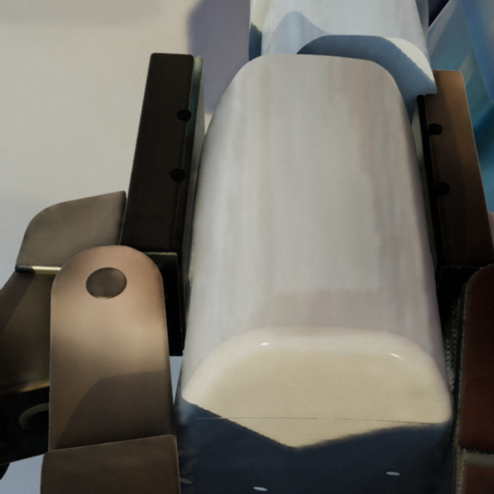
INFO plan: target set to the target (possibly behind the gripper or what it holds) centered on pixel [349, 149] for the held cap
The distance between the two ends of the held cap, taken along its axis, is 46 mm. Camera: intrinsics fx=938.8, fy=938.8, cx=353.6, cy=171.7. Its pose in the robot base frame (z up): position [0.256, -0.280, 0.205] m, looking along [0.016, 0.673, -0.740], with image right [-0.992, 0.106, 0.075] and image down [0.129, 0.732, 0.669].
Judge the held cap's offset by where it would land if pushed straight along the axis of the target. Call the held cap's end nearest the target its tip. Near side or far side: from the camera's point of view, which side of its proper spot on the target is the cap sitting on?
Near side

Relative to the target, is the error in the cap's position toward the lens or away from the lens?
Toward the lens

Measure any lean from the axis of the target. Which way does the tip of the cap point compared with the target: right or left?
Right

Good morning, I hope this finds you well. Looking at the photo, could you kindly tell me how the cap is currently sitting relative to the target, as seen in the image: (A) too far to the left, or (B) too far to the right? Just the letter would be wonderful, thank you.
A

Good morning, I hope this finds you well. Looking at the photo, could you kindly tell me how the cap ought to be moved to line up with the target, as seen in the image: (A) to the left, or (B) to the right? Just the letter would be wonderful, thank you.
B

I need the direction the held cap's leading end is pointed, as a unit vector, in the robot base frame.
[-0.03, 0.01, -1.00]

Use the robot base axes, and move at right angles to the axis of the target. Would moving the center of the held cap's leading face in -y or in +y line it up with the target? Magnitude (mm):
1.1 mm +y

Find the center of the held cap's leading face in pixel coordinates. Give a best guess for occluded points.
(306, 186)

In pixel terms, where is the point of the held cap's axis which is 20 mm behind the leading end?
(307, 295)

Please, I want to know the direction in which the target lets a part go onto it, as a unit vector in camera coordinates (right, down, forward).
[-0.07, -0.67, 0.74]

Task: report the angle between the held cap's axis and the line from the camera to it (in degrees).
42.8

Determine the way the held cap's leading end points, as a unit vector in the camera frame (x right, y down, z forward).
[-0.05, -0.67, 0.74]

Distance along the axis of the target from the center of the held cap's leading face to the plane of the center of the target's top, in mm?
8.0 mm

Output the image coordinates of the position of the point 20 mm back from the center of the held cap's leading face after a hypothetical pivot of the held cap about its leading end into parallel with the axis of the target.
(312, 295)
